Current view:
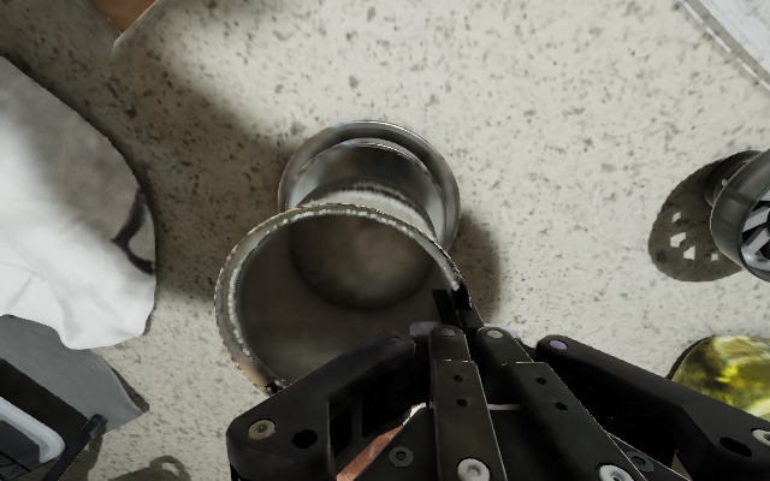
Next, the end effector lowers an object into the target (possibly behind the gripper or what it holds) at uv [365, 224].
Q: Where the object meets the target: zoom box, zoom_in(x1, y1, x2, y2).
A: zoom_in(190, 0, 570, 380)
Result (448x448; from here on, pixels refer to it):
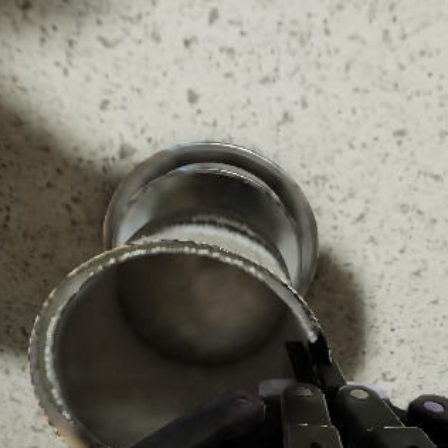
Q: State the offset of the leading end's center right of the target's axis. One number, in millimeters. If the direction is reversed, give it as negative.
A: +0.9
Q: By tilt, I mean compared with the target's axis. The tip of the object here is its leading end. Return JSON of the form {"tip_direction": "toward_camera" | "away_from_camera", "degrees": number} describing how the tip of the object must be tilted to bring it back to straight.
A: {"tip_direction": "toward_camera", "degrees": 5}
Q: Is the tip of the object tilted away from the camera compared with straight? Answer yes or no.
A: yes
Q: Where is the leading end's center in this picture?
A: [202, 291]
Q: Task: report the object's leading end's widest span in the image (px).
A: 171
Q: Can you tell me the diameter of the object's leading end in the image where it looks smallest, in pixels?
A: 156
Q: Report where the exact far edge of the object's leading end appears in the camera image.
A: [187, 362]
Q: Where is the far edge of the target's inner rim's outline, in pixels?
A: [191, 337]
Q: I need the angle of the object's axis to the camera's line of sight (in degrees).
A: 24
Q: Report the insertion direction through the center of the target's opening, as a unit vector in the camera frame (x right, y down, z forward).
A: [0.05, -0.47, 0.88]
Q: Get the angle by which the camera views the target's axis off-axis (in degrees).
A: 26
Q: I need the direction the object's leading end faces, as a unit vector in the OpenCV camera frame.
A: [0.04, -0.38, 0.92]
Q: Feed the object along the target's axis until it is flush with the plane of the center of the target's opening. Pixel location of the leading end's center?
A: [208, 263]
